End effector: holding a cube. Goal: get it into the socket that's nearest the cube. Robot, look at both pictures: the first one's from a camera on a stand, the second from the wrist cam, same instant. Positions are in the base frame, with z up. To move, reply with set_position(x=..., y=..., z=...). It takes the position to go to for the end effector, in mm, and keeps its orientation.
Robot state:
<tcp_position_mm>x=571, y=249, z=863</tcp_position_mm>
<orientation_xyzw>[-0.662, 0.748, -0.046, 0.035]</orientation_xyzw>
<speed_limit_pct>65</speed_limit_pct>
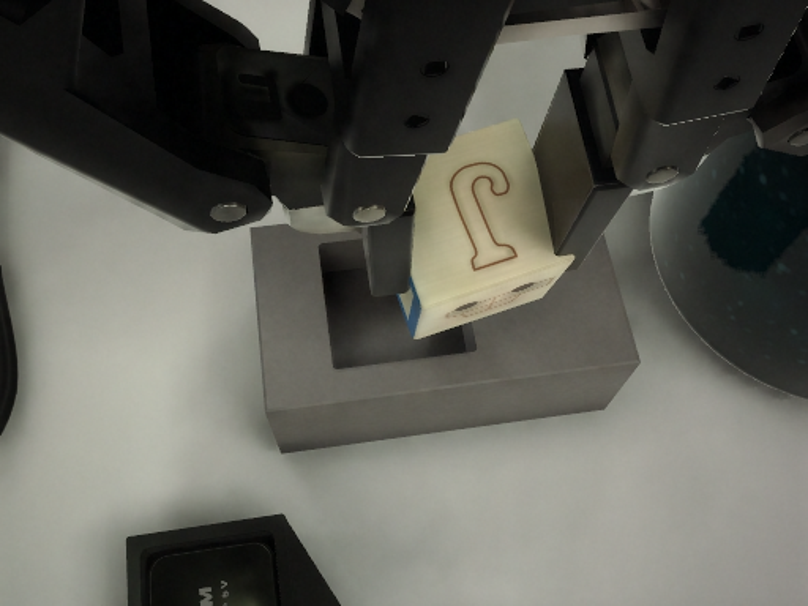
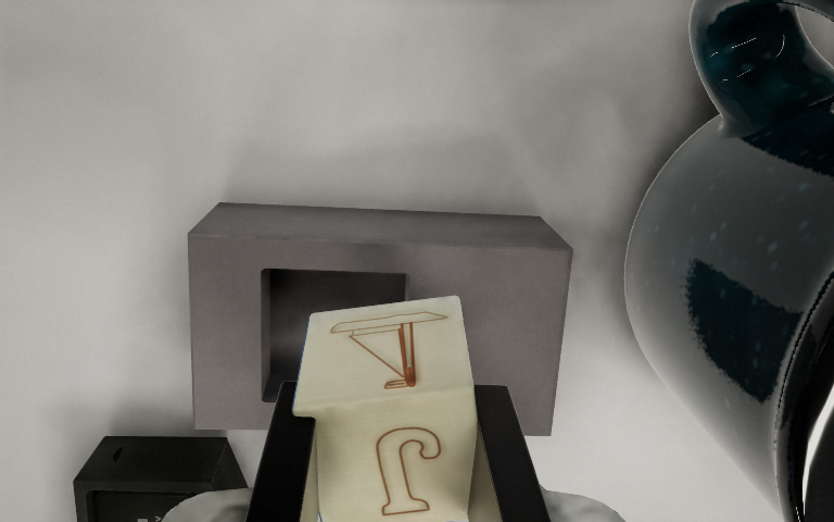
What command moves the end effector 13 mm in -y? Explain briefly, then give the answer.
Now at x=571, y=249, z=863
Move by x=0, y=-13, z=0
x: 571 + 0 = 571
y: 249 - 13 = 236
z: 863 + 0 = 863
So: set_position(x=571, y=236, z=863)
